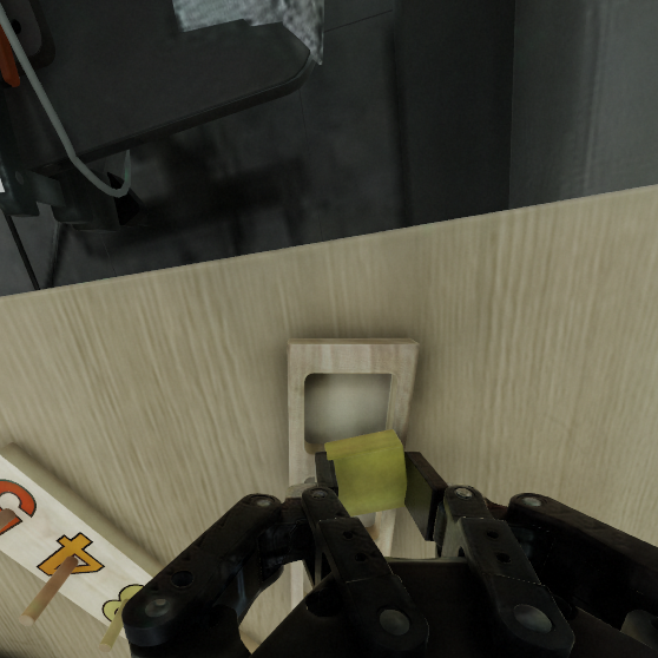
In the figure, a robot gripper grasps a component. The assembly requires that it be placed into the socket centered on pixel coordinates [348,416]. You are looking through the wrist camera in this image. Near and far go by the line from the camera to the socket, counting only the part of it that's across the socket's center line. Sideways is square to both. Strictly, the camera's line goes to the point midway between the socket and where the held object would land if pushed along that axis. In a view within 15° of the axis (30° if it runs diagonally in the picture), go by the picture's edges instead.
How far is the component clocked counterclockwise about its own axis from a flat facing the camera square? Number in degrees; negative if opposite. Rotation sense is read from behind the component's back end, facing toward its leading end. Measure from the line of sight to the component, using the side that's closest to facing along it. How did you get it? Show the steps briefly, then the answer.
Across its leading end, its midline runs from [330, 471] to [397, 457]
Square to the camera, that would run from [331, 474] to [396, 454]
So it's rolled about 7° clockwise
Answer: -7
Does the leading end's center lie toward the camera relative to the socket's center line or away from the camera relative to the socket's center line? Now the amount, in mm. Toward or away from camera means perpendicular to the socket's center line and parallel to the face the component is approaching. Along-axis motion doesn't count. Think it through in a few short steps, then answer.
Leading end at [363, 464], socket at [348, 416]
Gap along the axis ≈ 3.0 mm
Pushed straight in, it lands at [362, 461]
Its miss has a component of 47.4 px away from the camera
Scale that way ≈ 1.97 px/mm
Offset = 47.4 / 1.97 = 24.1 mm
Answer: 24.1 mm away
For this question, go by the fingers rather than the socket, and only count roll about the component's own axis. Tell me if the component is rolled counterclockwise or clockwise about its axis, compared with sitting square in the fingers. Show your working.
Across its leading end, its midline runs from [330, 471] to [397, 457]
Square in the fingers, that would run from [329, 464] to [397, 464]
So it's rolled about 13° counterclockwise
Answer: Counterclockwise
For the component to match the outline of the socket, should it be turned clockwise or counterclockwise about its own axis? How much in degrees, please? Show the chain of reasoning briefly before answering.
Across its leading end, its midline runs from [330, 471] to [397, 457]
Matched to the socket, that would run from [329, 464] to [397, 464]
So it's rolled about 14° counterclockwise
Answer: 14° clockwise
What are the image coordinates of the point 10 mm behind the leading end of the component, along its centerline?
[367, 475]
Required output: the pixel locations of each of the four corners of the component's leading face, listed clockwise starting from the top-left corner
[323, 442], [393, 427], [401, 485], [336, 497]
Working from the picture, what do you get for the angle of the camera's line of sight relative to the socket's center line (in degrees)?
22
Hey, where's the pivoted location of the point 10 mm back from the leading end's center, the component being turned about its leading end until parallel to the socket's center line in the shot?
[367, 475]
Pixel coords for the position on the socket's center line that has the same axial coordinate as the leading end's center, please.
[349, 418]
